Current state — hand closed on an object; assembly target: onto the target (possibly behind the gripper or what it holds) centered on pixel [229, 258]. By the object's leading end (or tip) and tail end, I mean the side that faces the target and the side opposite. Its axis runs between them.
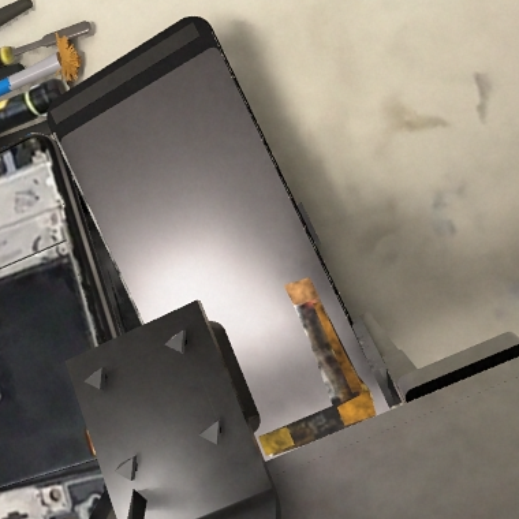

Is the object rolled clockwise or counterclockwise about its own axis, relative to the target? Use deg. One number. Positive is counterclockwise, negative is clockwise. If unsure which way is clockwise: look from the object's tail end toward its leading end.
-0.7
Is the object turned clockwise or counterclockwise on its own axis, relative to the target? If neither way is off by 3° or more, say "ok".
ok
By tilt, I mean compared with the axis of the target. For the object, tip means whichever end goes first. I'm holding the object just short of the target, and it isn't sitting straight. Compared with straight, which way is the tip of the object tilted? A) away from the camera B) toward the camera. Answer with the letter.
A
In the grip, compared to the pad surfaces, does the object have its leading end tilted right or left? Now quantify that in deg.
Can't tell exactly from this view: somewhere between 21.0° left and 9.0° right. I'd look again from closer, or from another side.
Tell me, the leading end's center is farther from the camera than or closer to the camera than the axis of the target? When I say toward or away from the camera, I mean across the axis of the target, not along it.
Farther
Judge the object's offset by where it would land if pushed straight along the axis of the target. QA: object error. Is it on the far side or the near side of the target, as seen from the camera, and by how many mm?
Far side, 3.6 mm
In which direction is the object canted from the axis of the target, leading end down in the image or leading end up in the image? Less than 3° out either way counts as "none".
Up
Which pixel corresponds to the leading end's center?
(211, 255)
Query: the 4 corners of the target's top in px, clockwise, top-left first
(89, 139), (230, 52), (396, 398), (229, 465)
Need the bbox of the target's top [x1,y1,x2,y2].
[89, 52, 396, 465]
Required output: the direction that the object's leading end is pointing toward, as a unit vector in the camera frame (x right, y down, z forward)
[0.21, -0.08, 0.97]
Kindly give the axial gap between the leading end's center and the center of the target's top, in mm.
10.7
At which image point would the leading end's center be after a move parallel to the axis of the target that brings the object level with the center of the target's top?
(221, 256)
